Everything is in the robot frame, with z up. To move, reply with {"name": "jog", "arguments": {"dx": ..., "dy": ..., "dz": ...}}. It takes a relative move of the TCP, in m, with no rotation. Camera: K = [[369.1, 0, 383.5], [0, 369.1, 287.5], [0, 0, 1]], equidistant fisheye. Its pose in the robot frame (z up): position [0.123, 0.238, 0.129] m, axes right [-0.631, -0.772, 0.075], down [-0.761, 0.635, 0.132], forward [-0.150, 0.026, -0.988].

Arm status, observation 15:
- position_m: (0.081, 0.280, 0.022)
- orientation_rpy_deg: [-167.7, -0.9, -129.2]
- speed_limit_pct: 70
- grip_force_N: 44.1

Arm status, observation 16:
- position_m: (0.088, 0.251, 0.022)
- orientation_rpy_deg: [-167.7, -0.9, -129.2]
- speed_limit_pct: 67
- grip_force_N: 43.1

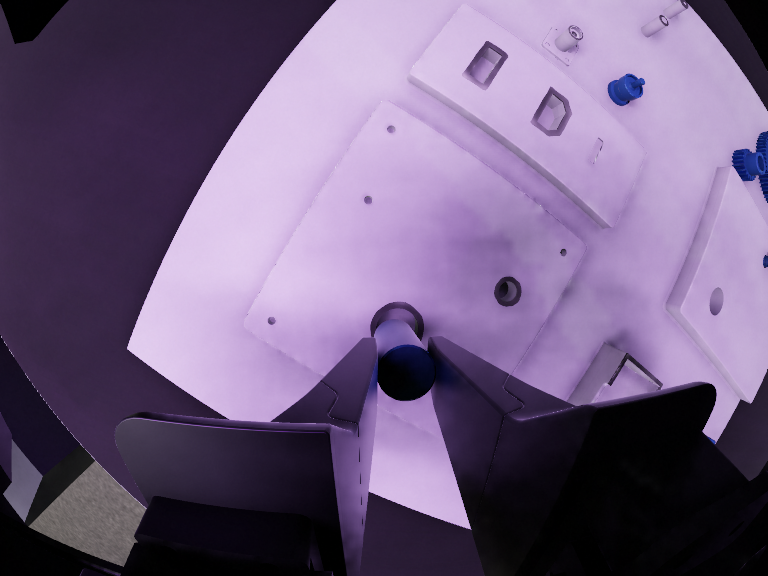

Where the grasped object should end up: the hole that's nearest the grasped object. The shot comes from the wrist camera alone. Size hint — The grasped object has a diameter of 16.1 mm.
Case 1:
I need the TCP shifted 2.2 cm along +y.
{"name": "jog", "arguments": {"dx": 0.000, "dy": 0.022, "dz": 0.000}}

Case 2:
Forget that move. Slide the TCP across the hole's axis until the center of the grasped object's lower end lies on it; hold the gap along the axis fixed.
{"name": "jog", "arguments": {"dx": 0.002, "dy": -0.003, "dz": 0.000}}
